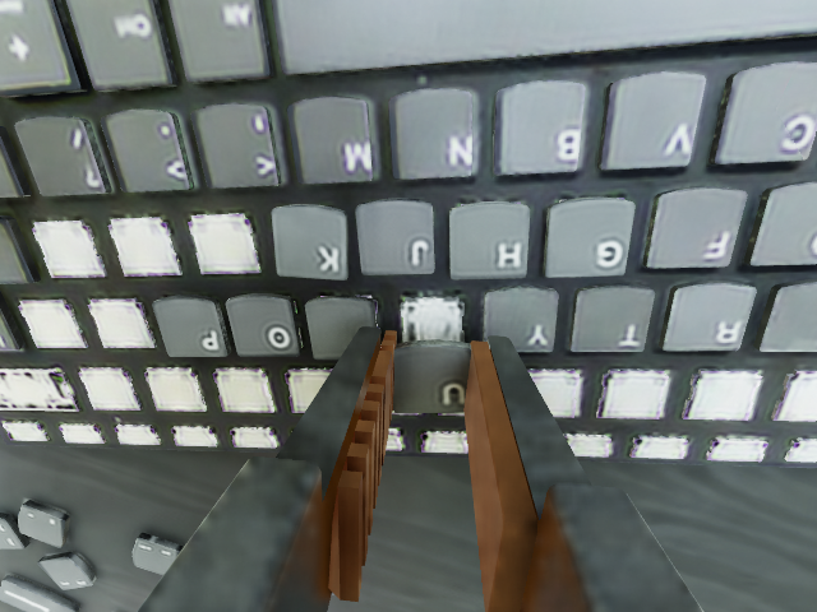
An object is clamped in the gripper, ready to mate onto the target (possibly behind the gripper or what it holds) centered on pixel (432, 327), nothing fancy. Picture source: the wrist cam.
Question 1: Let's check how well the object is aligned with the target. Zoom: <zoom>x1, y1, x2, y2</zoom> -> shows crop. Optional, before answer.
<zoom>350, 270, 510, 430</zoom>
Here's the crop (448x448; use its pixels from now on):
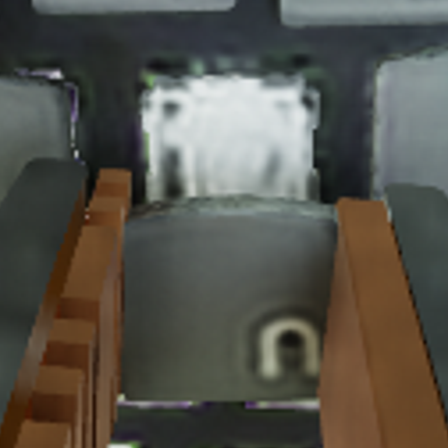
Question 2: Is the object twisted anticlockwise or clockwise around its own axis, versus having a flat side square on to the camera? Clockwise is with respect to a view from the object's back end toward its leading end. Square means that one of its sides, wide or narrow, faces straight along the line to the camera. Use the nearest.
anticlockwise
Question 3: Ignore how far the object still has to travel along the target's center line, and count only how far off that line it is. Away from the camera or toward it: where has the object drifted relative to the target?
Away from it
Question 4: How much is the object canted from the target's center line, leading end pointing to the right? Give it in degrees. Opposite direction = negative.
-1.3
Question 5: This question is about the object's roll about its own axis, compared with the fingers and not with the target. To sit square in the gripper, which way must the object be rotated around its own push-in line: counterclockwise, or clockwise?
It must be rotated clockwise, by 6.6 degrees.
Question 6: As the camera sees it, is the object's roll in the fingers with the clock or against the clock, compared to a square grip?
against the clock
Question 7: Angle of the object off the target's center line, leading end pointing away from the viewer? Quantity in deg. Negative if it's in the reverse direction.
-3.5
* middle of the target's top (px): (231, 159)
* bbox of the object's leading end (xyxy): [103, 191, 341, 384]
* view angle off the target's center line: 25.2 deg
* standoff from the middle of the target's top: 15.0 mm
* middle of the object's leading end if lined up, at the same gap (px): (223, 255)
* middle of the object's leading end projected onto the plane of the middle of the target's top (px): (233, 192)
